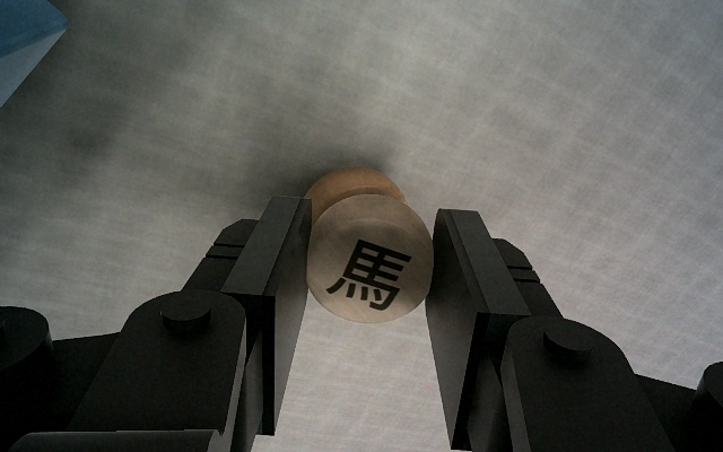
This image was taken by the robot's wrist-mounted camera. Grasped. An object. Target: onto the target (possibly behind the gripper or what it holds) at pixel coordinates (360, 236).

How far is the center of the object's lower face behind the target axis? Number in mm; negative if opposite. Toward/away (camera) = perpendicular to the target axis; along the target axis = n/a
-2.4
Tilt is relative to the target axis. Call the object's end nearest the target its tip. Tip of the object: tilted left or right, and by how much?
Right by 13°
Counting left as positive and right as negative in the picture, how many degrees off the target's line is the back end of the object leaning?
13°
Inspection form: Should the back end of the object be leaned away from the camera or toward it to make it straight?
The back end should be leaned 7° away from the camera.
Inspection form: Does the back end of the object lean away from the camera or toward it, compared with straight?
The back end leans 7° toward the camera.
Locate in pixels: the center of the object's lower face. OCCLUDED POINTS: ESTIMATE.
(370, 245)
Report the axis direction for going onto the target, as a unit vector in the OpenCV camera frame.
[-0.22, -0.53, 0.82]
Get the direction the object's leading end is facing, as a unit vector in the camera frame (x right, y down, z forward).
[0.03, -0.51, 0.86]
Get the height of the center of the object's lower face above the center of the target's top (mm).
7.4
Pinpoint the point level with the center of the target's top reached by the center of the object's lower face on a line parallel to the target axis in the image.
(362, 226)
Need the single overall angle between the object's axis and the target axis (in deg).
15
